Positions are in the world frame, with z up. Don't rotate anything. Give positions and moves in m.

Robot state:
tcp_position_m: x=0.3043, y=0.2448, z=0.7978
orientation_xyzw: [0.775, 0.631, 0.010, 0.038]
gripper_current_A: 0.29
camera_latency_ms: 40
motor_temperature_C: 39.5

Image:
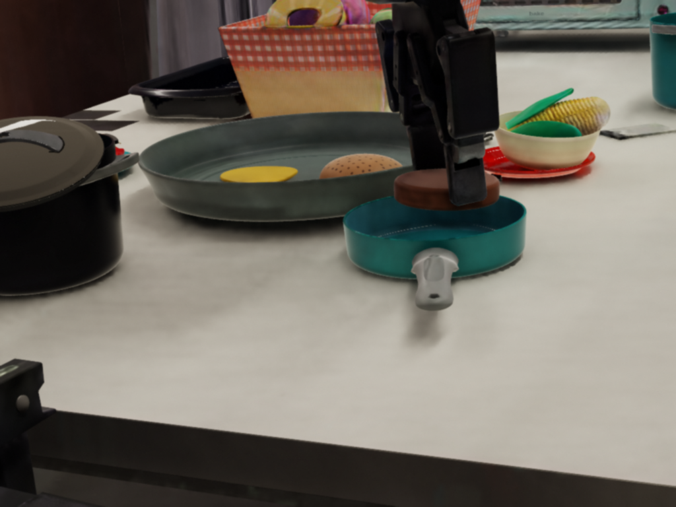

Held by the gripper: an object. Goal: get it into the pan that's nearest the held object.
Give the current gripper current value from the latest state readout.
0.29 A
